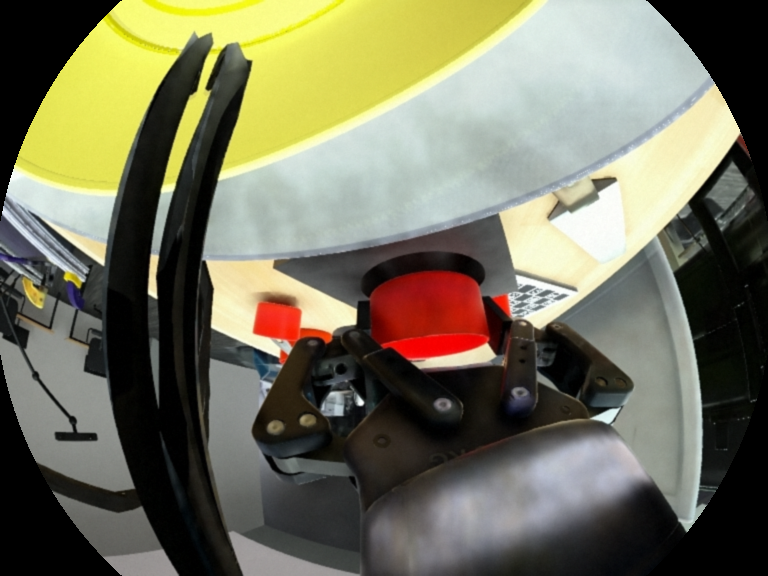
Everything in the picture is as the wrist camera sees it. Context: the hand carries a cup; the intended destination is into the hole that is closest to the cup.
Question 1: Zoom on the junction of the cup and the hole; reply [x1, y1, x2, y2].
[260, 180, 500, 420]
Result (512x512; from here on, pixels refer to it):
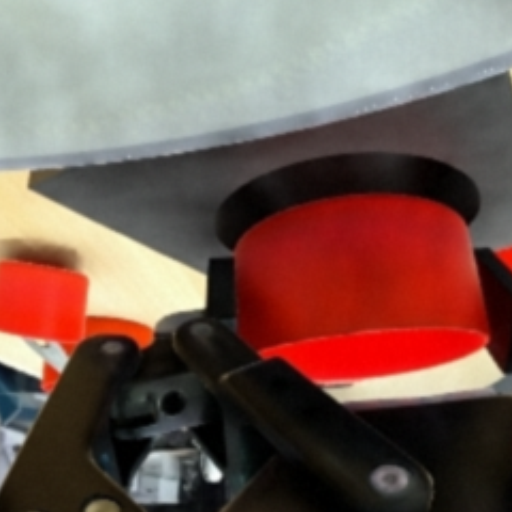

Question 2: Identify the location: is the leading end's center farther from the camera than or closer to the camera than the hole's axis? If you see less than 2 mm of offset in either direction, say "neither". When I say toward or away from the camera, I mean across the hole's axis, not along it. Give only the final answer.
farther

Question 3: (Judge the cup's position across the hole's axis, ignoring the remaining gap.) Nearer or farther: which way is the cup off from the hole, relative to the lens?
Farther

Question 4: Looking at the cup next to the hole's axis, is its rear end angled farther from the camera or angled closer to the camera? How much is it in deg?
farther, 1 degree

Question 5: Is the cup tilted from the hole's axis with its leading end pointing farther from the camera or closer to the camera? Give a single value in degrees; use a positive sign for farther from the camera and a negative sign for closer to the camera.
-1

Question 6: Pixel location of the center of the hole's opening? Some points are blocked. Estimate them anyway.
[348, 224]

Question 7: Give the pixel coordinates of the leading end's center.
[350, 244]

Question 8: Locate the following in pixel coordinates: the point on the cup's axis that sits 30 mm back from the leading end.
[360, 341]

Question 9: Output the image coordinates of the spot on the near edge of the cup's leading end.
[344, 191]

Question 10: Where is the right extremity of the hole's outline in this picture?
[479, 209]

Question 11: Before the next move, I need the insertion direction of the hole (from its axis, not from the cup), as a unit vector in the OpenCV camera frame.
[-0.04, -0.91, 0.42]

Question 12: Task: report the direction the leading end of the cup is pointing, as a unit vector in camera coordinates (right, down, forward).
[-0.05, -0.91, 0.41]

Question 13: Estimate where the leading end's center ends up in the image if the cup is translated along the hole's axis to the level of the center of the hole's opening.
[349, 237]

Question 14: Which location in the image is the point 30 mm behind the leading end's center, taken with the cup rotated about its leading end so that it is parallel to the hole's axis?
[359, 341]
